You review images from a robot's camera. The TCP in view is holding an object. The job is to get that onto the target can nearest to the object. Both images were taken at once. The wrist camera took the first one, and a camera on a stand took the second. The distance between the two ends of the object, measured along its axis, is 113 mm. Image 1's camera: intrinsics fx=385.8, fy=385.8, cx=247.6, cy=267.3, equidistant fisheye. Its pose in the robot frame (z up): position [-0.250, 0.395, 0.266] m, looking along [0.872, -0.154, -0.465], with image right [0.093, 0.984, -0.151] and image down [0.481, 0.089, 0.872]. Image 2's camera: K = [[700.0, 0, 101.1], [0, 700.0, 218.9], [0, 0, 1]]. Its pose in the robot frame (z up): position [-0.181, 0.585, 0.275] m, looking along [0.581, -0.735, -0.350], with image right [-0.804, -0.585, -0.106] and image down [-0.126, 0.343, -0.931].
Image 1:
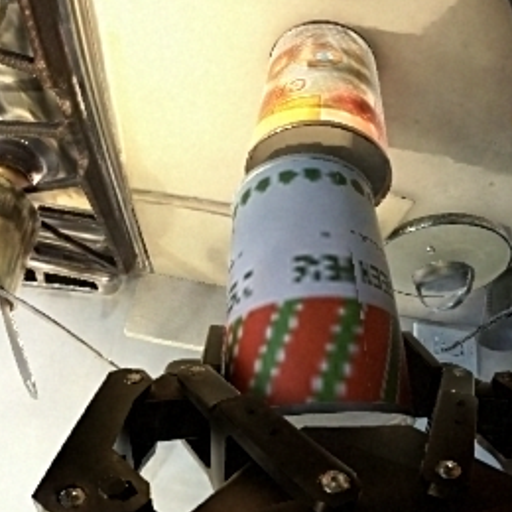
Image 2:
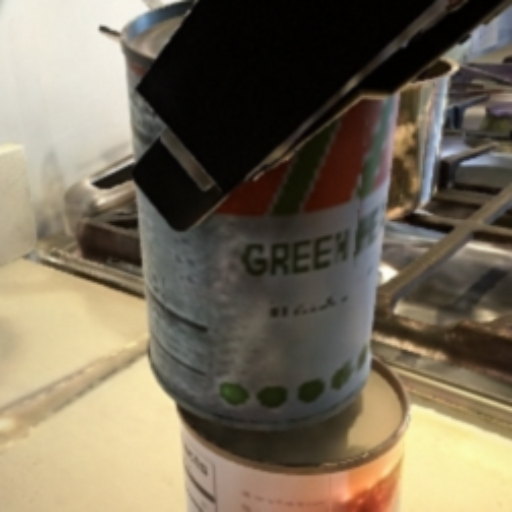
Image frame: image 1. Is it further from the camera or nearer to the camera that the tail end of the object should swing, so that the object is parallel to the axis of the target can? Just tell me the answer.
Further
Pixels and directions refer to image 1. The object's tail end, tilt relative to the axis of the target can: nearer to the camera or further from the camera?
Nearer
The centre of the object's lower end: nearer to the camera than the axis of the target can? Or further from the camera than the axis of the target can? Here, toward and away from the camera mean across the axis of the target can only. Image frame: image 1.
Further
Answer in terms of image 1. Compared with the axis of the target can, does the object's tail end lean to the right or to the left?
Right
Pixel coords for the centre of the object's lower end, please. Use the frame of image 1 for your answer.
(303, 208)
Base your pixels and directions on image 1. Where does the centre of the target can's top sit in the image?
(318, 180)
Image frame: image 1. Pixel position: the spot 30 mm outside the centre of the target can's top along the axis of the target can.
(315, 228)
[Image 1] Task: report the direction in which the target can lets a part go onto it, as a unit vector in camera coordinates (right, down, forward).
[0.15, -0.87, 0.46]
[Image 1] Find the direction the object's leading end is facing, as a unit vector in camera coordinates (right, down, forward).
[0.03, -0.82, 0.57]
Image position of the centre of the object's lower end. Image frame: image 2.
(255, 348)
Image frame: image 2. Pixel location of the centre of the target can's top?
(287, 389)
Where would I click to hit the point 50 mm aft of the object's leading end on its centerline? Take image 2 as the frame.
(257, 225)
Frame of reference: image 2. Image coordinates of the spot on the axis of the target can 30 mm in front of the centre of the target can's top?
(286, 309)
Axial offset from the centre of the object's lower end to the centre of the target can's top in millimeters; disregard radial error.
8.1 mm
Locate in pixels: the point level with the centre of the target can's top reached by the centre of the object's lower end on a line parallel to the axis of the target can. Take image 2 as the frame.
(256, 368)
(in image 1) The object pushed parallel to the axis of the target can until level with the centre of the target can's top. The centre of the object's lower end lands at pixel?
(304, 197)
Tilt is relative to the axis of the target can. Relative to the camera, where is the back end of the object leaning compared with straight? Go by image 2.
Toward the camera
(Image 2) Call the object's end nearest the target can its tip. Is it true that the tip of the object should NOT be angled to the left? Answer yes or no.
yes
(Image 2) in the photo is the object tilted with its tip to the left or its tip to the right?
left
